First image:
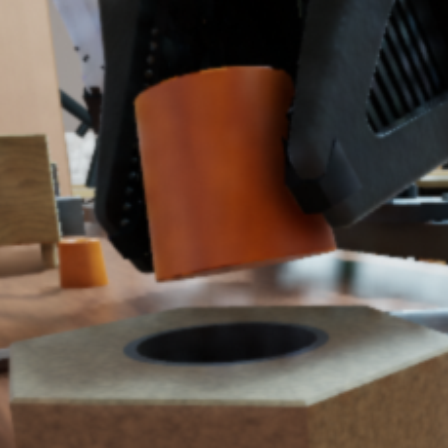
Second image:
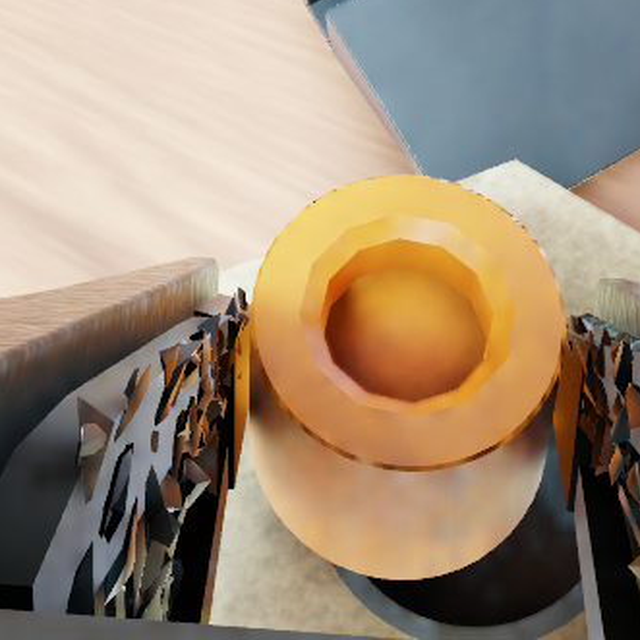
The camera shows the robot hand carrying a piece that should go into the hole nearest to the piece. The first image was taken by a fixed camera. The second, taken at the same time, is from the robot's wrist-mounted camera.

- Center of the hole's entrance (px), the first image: x=227, y=341
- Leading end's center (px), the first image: x=247, y=266
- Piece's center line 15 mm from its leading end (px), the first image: x=229, y=173
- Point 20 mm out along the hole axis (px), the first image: x=218, y=223
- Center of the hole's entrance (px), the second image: x=468, y=470
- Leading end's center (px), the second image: x=396, y=419
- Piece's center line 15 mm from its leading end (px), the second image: x=401, y=367
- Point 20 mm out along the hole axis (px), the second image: x=445, y=400
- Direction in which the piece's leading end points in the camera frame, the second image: [0.04, 0.57, 0.82]
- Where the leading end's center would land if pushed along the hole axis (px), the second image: x=415, y=464
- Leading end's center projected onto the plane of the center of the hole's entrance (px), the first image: x=252, y=344

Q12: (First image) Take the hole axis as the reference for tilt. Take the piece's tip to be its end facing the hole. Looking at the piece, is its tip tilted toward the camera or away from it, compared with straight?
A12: toward

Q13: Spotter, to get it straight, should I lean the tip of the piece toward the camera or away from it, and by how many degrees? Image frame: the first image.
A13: Away from the camera, 9°

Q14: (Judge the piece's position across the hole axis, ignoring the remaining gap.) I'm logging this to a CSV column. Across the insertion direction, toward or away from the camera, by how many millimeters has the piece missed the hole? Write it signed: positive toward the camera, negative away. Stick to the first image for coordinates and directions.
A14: 4.0

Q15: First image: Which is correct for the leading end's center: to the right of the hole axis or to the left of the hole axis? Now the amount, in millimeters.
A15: 4.2 mm right

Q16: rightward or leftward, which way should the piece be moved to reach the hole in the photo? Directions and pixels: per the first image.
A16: leftward

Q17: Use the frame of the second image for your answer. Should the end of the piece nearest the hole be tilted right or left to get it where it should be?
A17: right
